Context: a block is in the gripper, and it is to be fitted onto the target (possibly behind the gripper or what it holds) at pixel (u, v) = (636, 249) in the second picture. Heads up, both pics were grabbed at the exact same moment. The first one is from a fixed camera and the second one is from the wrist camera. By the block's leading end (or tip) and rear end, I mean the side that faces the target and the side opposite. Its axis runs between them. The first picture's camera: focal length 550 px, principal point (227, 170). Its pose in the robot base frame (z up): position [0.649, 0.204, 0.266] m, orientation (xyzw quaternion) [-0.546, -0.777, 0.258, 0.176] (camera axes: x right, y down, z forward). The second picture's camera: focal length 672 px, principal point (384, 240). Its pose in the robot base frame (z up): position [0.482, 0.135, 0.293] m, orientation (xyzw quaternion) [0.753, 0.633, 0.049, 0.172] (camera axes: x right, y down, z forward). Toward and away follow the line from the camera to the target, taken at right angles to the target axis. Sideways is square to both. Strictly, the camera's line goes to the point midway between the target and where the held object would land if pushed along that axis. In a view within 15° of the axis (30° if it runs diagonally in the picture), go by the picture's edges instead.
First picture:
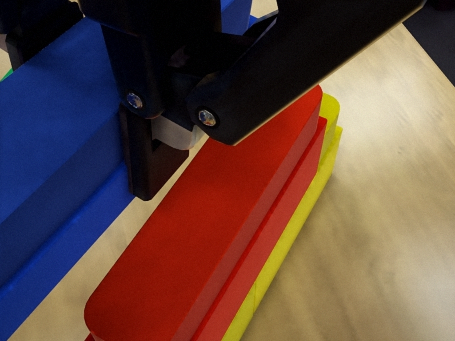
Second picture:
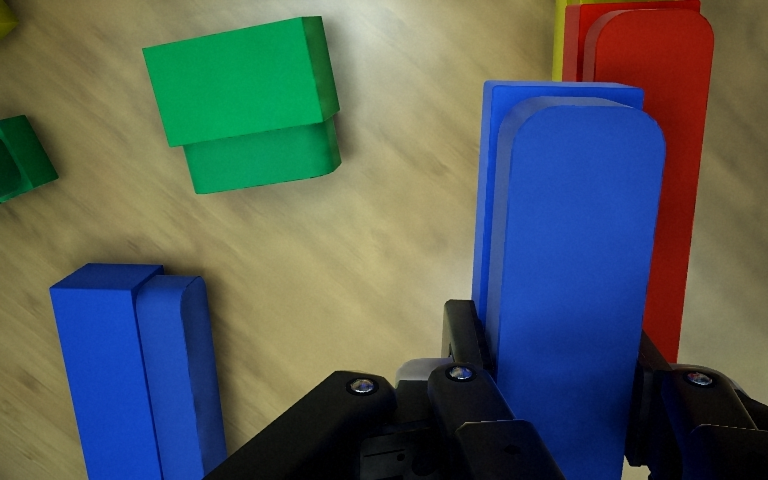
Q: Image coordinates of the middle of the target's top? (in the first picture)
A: (219, 185)
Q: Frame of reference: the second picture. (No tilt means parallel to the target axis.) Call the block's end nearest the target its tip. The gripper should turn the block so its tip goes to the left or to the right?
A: So the tip goes to the right.
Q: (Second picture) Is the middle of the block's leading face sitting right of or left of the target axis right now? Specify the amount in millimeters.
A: 32.8 mm left
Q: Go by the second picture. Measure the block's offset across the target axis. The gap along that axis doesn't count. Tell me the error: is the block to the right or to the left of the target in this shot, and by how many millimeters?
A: To the left, 32.8 millimeters
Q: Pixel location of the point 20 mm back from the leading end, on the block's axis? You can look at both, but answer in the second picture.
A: (543, 367)
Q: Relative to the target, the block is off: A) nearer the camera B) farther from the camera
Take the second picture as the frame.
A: B
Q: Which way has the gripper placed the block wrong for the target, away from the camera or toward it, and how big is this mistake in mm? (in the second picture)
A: Away from the camera, 5.8 mm.
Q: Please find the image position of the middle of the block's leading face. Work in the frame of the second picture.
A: (529, 331)
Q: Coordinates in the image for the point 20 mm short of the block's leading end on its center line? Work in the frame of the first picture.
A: (106, 111)
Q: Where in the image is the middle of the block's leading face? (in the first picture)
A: (111, 154)
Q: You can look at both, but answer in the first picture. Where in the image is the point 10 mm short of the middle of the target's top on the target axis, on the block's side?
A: (219, 167)
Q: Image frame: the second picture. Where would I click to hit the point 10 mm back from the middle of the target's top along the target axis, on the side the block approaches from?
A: (644, 262)
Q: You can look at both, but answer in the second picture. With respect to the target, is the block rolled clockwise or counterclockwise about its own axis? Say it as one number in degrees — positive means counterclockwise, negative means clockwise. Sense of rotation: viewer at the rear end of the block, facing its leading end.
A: -3
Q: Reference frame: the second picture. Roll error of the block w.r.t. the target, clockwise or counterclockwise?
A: Clockwise
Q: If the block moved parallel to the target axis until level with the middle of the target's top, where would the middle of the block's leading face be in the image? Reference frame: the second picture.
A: (526, 303)
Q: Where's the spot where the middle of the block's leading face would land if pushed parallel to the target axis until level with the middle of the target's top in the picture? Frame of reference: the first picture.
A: (120, 187)
